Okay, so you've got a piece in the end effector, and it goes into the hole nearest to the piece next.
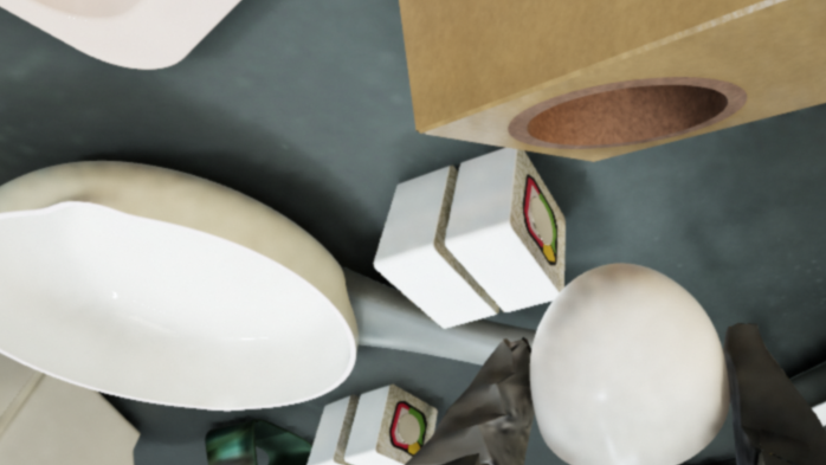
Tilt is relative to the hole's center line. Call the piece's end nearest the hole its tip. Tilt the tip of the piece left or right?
Right

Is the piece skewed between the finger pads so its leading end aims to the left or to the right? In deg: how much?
Left, 3.3°

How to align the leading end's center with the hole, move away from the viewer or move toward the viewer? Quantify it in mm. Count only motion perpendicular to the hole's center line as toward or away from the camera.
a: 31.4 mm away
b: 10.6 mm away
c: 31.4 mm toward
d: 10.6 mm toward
b

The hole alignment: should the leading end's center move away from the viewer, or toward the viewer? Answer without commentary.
Away

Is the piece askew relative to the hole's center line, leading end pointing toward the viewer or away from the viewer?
Toward

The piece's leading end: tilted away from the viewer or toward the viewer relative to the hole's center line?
Toward

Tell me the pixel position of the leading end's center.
(609, 276)

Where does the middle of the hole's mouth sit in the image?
(626, 120)

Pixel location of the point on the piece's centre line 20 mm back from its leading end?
(625, 361)

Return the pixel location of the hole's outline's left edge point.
(528, 133)

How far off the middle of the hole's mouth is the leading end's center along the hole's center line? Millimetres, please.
29.4 mm

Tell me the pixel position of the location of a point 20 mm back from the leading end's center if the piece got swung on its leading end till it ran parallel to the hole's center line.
(623, 388)

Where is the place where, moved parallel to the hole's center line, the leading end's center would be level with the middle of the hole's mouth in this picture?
(589, 108)
